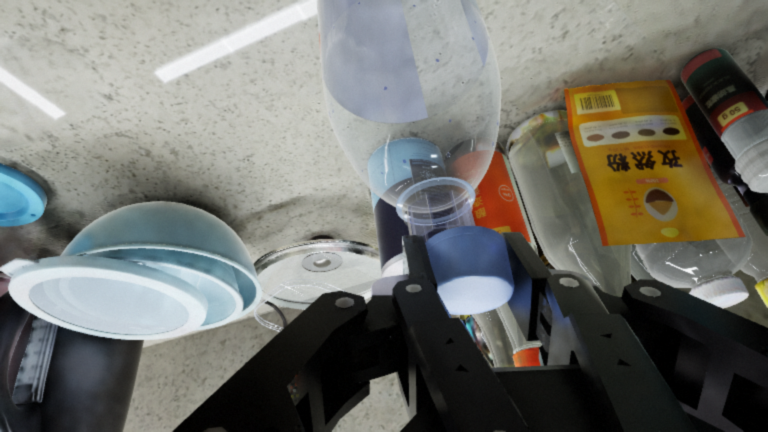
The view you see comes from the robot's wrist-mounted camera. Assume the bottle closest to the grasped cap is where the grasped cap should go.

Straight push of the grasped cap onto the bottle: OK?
No. Swing the grasped cap's tail end 4° right and 5° away from the camera, pivoting on its leading end. Shift the grasped cap 5.9 mm left. Then guide it straight on.
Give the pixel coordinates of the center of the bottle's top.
(444, 242)
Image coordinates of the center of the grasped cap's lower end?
(463, 250)
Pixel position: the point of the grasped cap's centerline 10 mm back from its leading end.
(466, 274)
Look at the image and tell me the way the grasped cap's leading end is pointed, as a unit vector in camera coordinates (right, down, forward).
[-0.03, -0.79, 0.61]
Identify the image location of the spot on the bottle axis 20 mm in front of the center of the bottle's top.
(455, 292)
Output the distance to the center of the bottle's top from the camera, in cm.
17.2 cm
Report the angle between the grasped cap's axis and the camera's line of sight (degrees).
58
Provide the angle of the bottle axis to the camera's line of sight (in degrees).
62
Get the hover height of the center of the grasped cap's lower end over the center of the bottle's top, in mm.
4.7
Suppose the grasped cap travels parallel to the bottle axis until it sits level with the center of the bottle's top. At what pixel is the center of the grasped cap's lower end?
(460, 238)
